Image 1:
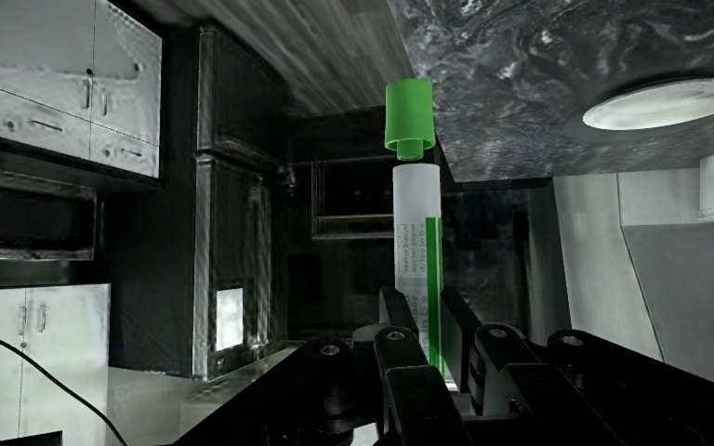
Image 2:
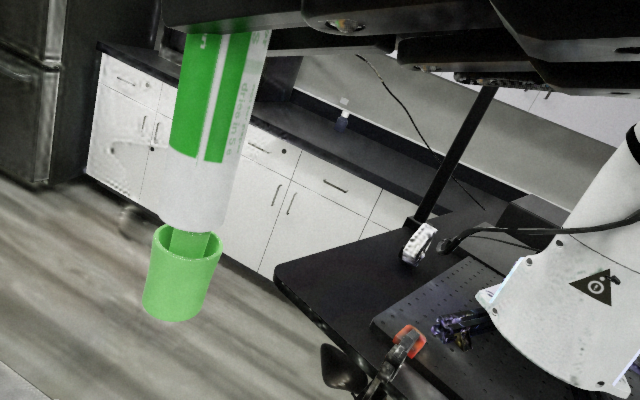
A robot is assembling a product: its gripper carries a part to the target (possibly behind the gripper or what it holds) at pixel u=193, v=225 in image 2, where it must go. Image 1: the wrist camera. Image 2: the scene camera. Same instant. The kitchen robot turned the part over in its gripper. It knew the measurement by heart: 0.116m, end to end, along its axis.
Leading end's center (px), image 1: [415, 166]
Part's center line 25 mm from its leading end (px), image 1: [417, 234]
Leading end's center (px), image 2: [191, 217]
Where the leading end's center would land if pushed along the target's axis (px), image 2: [188, 227]
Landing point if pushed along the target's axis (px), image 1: [415, 157]
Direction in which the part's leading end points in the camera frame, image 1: [-0.02, -1.00, 0.03]
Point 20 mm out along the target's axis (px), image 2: [212, 159]

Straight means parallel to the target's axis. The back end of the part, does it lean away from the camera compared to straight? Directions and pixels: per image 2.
Yes

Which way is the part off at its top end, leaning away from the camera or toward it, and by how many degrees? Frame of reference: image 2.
Away from the camera, 2°

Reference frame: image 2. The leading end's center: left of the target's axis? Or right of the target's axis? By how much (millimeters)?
1.2 mm left

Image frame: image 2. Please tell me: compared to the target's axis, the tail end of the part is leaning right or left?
Left

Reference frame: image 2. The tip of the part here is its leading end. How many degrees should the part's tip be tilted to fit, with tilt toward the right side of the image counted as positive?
-3°
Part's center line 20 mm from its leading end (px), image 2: [206, 145]
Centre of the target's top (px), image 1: [410, 158]
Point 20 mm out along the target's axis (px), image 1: [411, 212]

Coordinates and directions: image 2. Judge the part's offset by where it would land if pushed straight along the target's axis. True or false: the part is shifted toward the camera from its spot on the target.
True
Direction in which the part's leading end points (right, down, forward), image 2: [-0.30, 0.89, 0.34]
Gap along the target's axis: 3.3 mm

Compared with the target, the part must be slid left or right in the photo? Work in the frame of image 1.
Left
